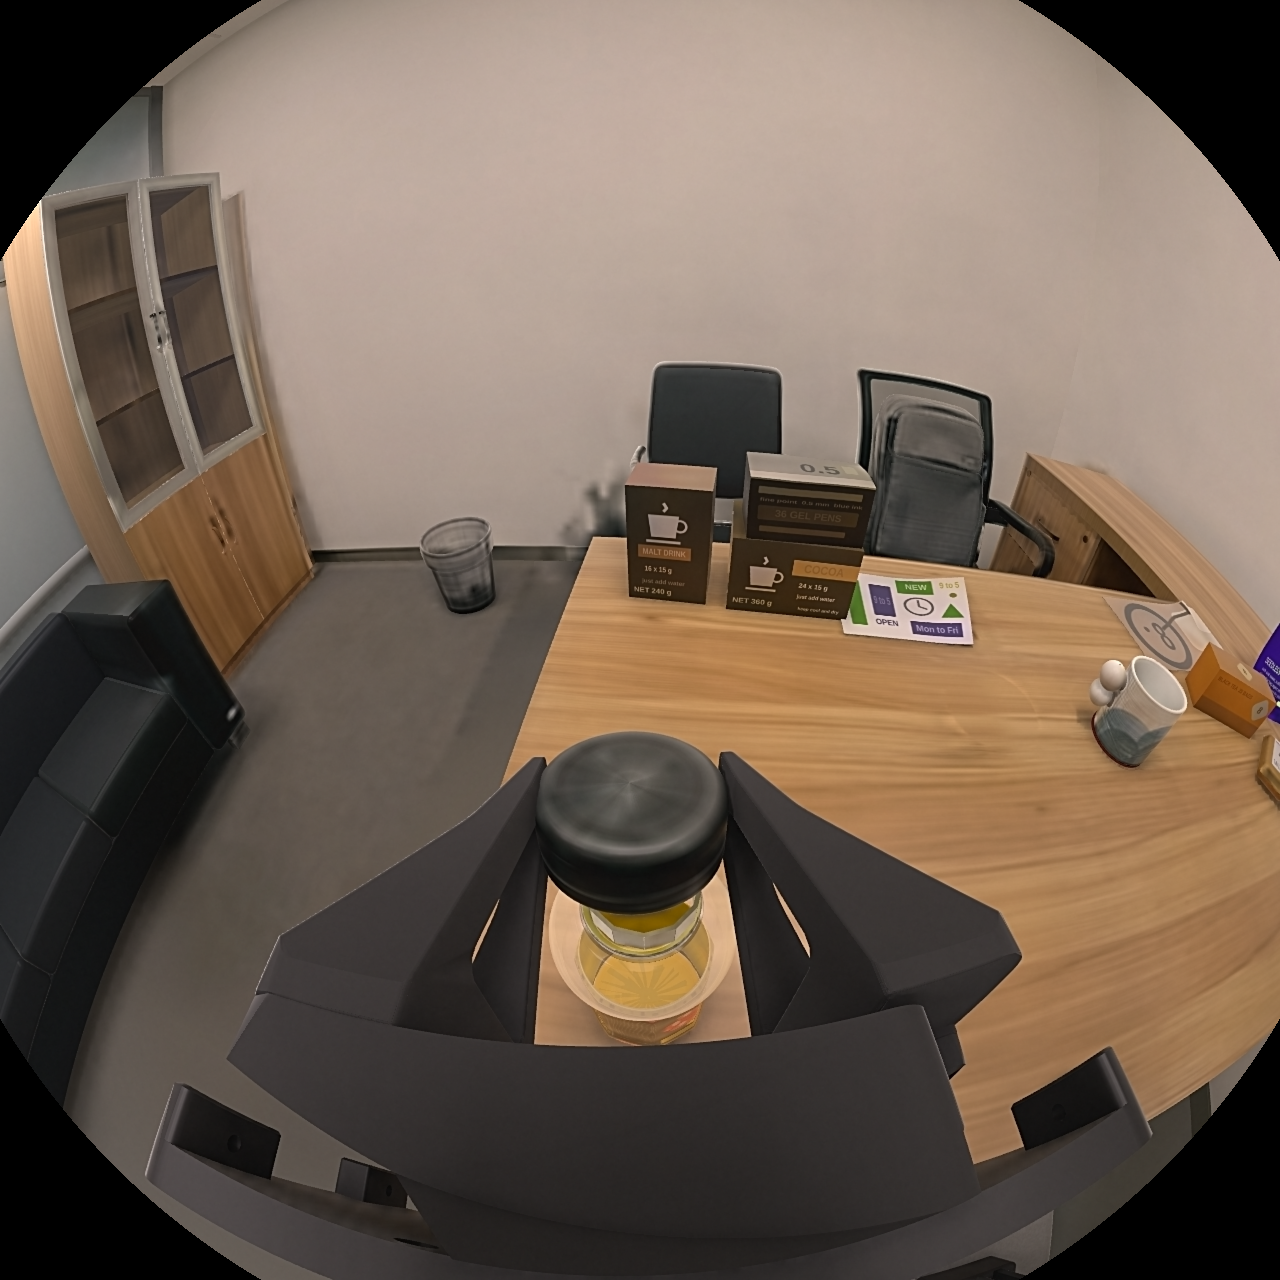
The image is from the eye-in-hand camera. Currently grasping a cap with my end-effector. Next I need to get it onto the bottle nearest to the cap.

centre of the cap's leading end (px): (632, 840)
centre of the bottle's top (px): (643, 880)
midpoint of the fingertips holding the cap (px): (633, 775)
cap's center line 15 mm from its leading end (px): (629, 793)
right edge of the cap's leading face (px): (723, 834)
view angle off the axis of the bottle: 22°
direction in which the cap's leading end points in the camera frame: [0.02, 0.89, 0.45]

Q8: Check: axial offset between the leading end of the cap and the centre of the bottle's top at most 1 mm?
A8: no
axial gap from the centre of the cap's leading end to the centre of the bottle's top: 38.7 mm
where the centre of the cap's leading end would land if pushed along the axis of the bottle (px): (636, 898)
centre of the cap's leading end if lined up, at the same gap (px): (640, 819)

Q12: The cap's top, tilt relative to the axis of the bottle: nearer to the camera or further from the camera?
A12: further

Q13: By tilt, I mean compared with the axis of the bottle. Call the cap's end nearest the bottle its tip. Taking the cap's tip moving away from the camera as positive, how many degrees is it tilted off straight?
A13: -14°

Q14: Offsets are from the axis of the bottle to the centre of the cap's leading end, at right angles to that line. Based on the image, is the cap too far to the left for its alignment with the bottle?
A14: Yes

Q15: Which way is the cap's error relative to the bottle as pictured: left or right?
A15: Left

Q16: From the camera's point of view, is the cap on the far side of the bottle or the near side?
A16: The near side

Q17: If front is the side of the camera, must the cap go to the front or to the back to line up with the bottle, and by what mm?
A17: To the back, 5.5 mm.
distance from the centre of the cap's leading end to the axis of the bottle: 5.9 mm
